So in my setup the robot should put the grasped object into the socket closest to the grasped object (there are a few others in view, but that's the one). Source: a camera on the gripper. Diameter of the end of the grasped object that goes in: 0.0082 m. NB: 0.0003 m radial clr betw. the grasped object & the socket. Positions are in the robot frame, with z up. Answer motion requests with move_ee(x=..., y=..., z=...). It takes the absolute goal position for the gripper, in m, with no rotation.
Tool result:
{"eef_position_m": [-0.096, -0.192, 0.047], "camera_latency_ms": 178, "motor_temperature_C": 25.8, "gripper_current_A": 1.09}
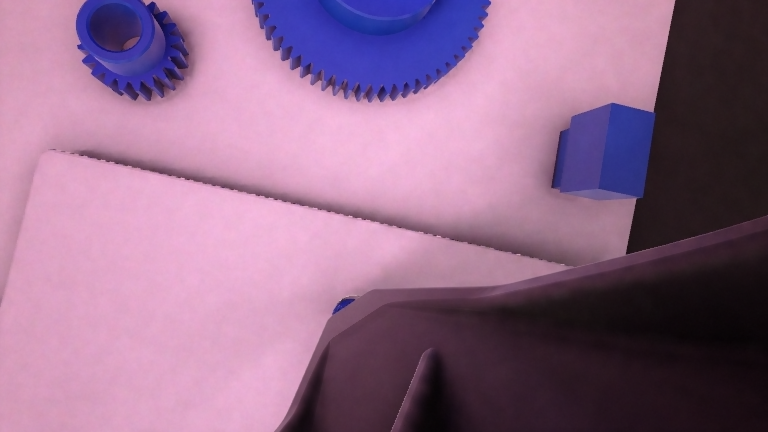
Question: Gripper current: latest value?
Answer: 1.09 A
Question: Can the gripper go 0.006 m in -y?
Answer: move_ee(x=-0.096, y=-0.198, z=0.047)
